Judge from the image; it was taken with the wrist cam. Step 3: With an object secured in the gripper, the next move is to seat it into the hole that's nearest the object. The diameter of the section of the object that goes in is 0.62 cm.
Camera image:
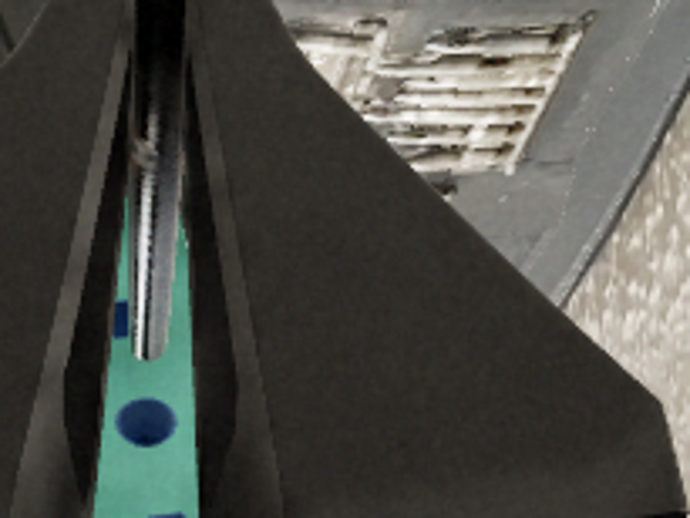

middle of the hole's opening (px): (146,422)
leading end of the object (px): (147,354)
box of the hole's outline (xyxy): [118, 400, 174, 444]
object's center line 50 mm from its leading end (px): (155,149)
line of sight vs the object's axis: 31.8°
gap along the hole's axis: 20.4 mm
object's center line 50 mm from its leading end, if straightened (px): (152,154)
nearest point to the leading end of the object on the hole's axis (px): (147,366)

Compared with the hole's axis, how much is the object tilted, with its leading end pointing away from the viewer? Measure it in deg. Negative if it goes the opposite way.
-1.0

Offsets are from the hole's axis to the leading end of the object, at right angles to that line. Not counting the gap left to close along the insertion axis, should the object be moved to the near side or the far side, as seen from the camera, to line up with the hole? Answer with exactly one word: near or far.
near

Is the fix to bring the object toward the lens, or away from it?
Toward the lens, 2.5 mm.
